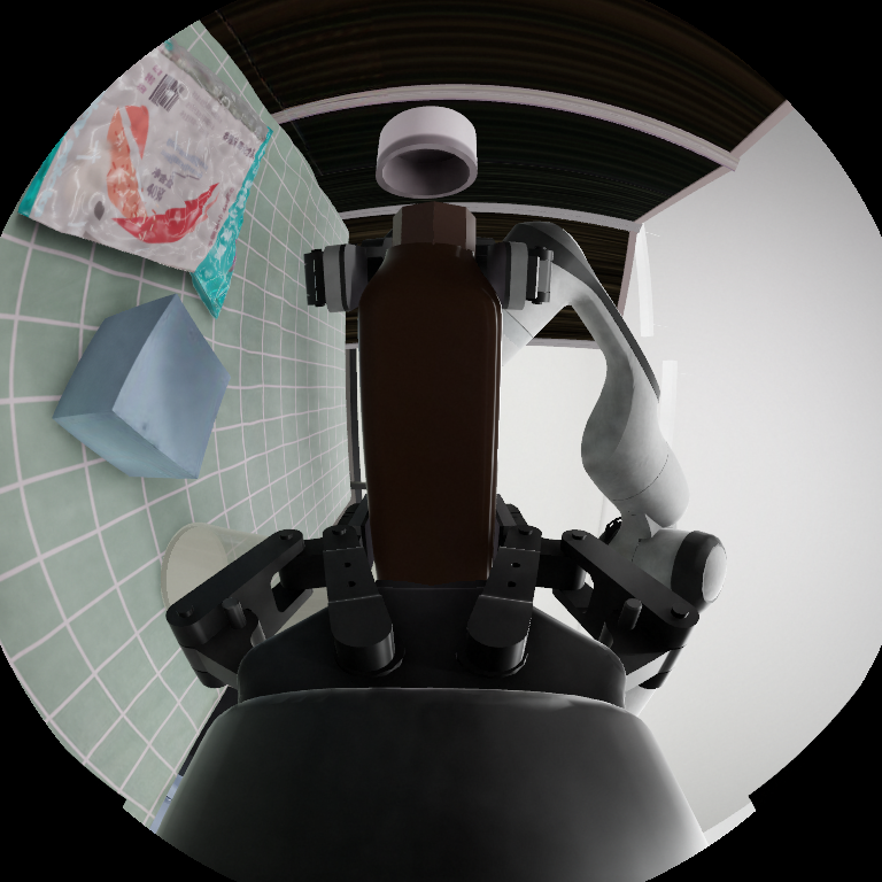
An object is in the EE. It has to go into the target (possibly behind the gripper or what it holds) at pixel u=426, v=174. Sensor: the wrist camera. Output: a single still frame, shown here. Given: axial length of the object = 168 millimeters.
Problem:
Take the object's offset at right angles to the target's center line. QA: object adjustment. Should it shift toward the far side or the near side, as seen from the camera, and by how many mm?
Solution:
Near side, 7.2 mm
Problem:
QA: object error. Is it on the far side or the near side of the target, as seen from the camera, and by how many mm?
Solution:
Far side, 7.2 mm
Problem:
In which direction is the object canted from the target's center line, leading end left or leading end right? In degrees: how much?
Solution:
right, 1 deg
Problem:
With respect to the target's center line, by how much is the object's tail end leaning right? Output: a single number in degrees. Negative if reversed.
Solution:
-1
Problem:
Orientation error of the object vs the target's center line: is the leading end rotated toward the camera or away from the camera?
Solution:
toward
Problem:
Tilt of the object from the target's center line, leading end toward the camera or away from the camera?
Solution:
toward
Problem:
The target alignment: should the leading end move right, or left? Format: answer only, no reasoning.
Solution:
left
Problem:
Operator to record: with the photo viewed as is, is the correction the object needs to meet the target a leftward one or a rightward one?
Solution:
Leftward
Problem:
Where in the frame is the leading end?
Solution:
[434, 216]
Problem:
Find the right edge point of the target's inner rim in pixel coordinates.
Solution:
[470, 174]
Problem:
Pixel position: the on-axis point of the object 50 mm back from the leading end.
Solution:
[432, 345]
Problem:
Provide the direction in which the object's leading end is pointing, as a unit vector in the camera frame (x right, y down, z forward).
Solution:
[0.01, -0.95, -0.30]
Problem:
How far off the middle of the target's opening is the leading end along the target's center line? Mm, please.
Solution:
15.6 mm
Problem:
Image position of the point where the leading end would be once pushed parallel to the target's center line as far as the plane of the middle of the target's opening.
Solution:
[434, 183]
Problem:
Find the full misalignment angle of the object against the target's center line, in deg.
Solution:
7 deg
